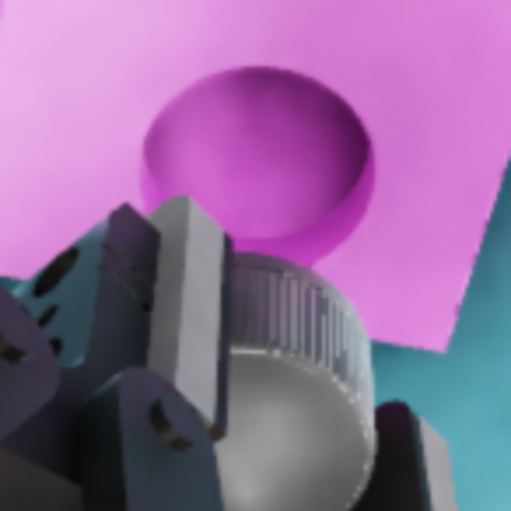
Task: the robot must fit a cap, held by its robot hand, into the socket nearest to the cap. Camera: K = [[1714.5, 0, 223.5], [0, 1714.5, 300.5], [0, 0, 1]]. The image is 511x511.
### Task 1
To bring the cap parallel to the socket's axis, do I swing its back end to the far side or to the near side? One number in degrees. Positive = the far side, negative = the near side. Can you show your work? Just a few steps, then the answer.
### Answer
Leading end at [238, 361]
10 mm back along its center line: [235, 416]
If it were straight, that would be at [238, 413]
The difference has a component of 2.9 px to the far side
At about 7.49 px/mm, that's 2.9 / 7.49 = 0.4 mm
Its back end leans asin(0.4 / 10) = 2° that way, so its leading end points to the near side
So: -2
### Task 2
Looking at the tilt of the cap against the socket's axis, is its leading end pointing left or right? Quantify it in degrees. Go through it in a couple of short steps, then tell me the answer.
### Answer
Leading end at [238, 361]
10 mm back along its center line: [235, 416]
If it were straight, that would be at [238, 413]
The difference has a component of 2.4 px left
At about 9.24 px/mm, that's 2.4 / 9.24 = 0.3 mm
Its back end leans asin(0.3 / 10) = 2° that way, so its leading end points right
So: 2° right
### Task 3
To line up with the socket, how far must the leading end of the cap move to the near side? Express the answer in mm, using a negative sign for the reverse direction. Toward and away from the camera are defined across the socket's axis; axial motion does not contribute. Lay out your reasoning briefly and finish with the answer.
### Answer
Leading end at [238, 361], socket at [256, 175]
Gap along the axis ≈ 39.3 mm
Pushed straight in, it lands at [238, 194]
Its miss has a component of 18.7 px to the far side
Scale that way ≈ 6.68 px/mm
Offset = 18.7 / 6.68 = 2.8 mm
So: 2.8
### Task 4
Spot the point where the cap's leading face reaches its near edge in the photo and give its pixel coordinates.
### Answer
[236, 249]
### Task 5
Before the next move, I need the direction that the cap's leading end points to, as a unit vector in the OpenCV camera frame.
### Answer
[0.03, -0.57, 0.82]
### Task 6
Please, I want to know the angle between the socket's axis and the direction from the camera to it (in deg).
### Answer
28
